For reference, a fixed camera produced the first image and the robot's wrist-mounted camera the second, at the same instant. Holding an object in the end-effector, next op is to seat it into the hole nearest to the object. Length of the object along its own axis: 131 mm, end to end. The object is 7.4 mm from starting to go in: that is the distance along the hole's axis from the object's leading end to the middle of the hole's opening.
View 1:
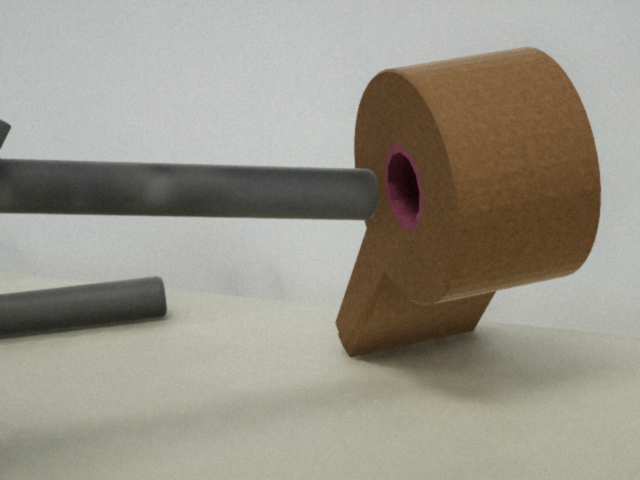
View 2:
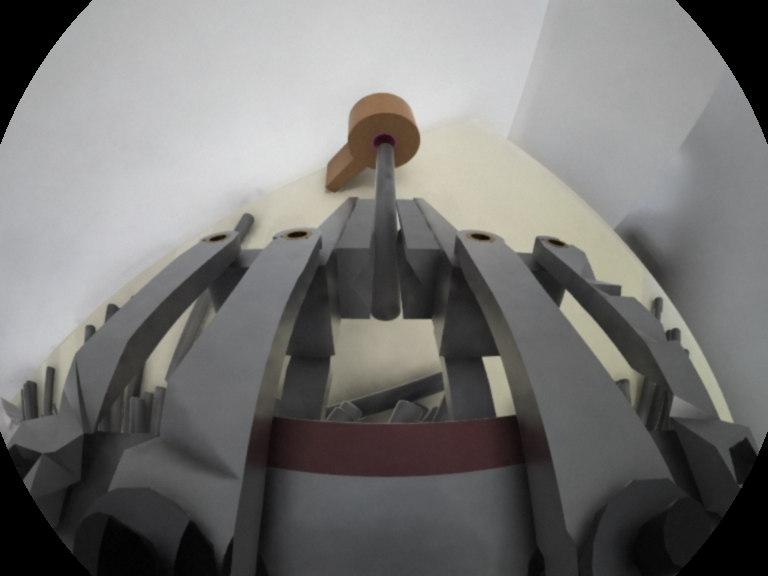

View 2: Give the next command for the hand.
Tilt the object's rear end 3 degrees right and 11 degrees to the far side, pivoting on its leading end. Then slide it straight in.
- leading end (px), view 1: (372, 194)
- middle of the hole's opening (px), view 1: (403, 188)
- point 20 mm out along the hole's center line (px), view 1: (318, 203)
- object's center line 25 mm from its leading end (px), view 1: (260, 192)
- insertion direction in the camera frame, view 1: [0.91, -0.18, 0.37]
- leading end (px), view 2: (385, 149)
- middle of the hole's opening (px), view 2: (384, 143)
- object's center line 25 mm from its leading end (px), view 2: (385, 165)
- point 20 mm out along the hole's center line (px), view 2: (386, 159)
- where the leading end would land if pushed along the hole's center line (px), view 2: (384, 143)
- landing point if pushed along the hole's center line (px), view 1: (403, 189)
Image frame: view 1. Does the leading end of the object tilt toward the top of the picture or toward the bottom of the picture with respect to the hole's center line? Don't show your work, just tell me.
down
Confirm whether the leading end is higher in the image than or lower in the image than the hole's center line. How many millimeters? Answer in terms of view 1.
lower, 0.2 mm
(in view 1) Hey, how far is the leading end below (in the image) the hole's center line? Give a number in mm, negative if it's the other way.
0.2
